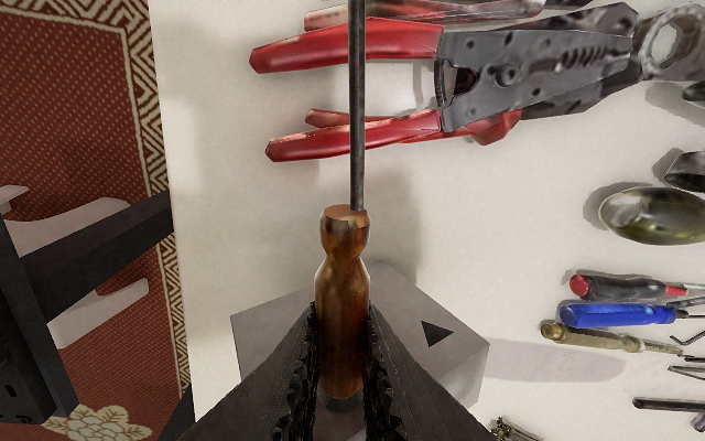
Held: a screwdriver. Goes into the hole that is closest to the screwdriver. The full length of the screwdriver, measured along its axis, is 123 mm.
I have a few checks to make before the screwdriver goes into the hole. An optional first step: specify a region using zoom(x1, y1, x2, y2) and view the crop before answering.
zoom(230, 201, 470, 441)
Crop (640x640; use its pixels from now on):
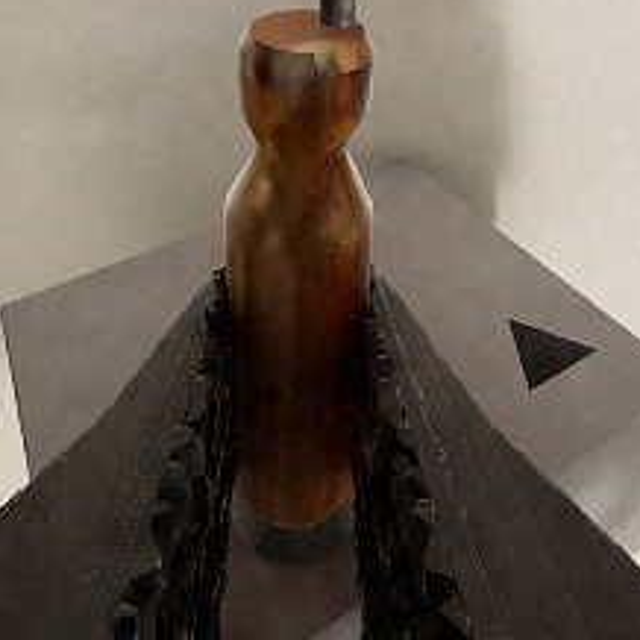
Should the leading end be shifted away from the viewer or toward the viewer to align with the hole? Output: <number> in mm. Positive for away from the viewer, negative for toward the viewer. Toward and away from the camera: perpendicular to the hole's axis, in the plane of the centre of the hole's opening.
0.3
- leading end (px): [294, 475]
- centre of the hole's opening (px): [295, 495]
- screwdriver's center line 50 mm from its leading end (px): [301, 170]
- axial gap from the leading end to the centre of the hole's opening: 4.7 mm
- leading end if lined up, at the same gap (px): [293, 473]
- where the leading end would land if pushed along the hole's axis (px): [296, 497]
